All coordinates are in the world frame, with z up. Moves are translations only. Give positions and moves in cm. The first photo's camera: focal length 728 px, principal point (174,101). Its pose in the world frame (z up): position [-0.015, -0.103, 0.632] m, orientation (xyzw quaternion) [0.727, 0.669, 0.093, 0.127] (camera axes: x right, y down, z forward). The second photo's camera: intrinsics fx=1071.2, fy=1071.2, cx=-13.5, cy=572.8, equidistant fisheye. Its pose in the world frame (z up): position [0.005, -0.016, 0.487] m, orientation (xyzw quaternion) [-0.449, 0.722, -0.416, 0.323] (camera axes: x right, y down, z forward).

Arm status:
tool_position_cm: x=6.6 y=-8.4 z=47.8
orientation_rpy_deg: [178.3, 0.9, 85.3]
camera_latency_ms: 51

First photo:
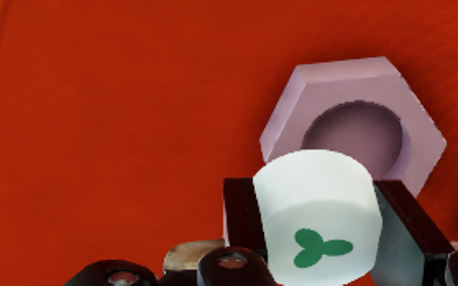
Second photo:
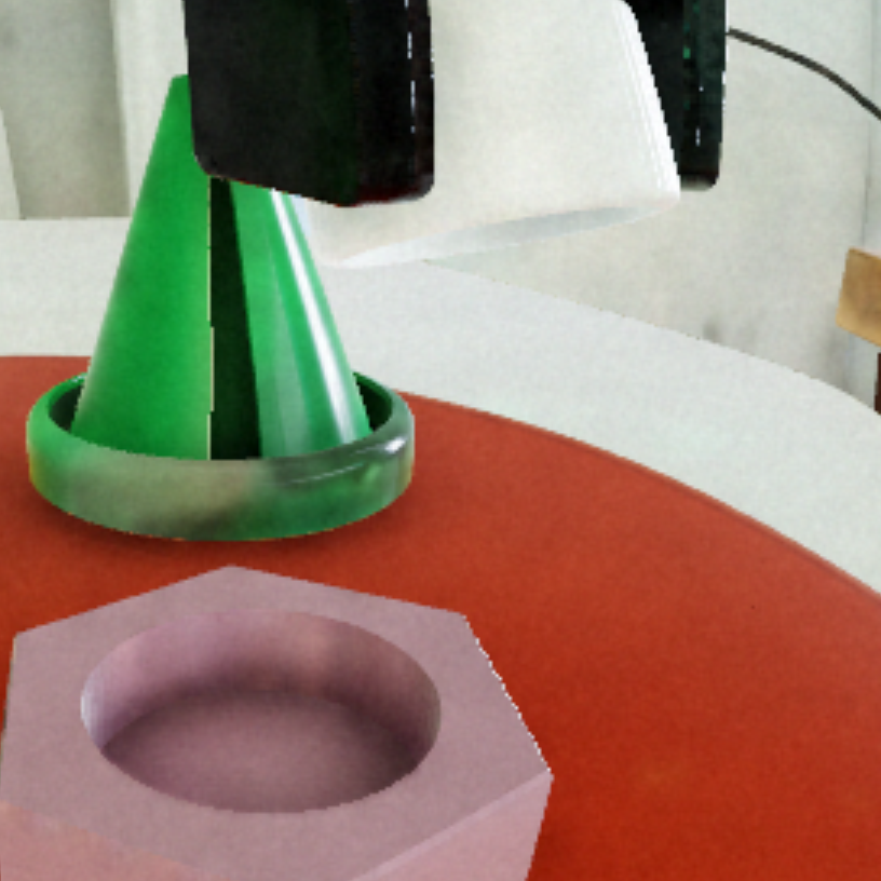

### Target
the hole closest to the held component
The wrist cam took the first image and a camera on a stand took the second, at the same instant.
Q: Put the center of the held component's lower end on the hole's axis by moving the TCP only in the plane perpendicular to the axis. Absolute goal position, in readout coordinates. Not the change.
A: x=7.2 y=-6.5 z=47.8
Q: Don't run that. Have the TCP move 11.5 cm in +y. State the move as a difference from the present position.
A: x=0.0 y=11.5 z=0.0
